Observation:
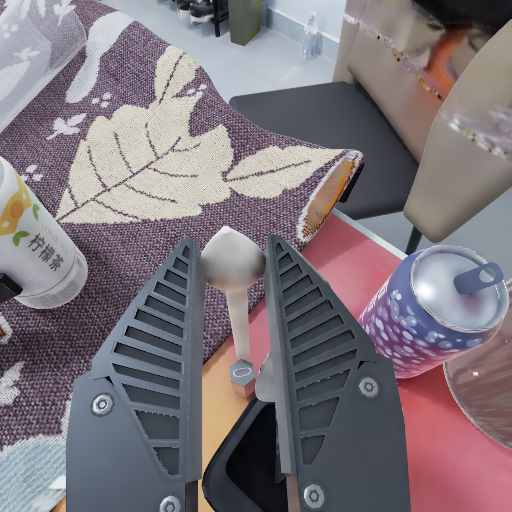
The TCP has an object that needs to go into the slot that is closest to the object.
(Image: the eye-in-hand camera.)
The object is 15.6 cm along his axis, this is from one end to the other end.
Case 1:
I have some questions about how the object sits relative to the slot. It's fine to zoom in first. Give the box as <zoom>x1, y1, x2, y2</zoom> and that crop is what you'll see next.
<zoom>200, 310, 300, 410</zoom>
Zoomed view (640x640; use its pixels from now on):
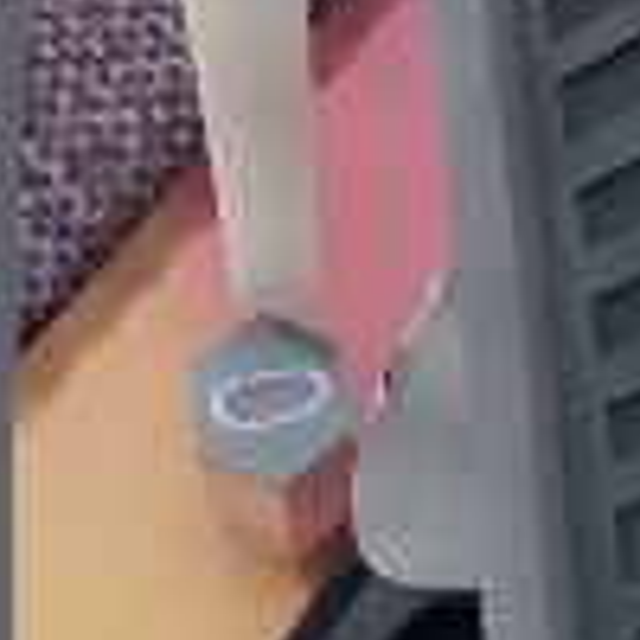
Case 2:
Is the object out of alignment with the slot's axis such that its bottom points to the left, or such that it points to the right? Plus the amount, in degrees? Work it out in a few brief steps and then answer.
Bottom at (278, 297)
50 mm back along its center line: (262, 158)
If it were straight, that would be at (264, 157)
The difference has a component of 2.0 px to the left
At about 11.8 px/mm, that's 2.0 / 11.8 = 0.2 mm
Its top leans asin(0.2 / 50) = 0° that way
=> 0°
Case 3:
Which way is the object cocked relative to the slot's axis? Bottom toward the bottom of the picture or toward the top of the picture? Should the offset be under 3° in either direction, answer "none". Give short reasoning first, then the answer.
Bottom at (278, 297)
50 mm back along its center line: (262, 158)
If it were straight, that would be at (264, 157)
The difference has a component of 1.4 px toward the bottom of the picture
At about 11.59 px/mm, that's 1.4 / 11.59 = 0.1 mm
Its top leans asin(0.1 / 50) = 0° that way
=> none
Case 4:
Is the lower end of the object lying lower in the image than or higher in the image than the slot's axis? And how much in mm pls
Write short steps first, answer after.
Bottom at (278, 297), slot at (270, 398)
Gap along the axis ≈ 3.8 mm
Pushed straight in, it lands at (279, 305)
Its miss has a component of 92.4 px toward the top of the picture
Scale that way ≈ 9.79 px/mm
Offset = 92.4 / 9.79 = 9.4 mm
=> higher, 9.4 mm
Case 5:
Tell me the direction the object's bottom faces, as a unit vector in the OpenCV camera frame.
[0.00, 0.48, 0.88]
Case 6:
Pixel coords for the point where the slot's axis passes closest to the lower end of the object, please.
(269, 390)
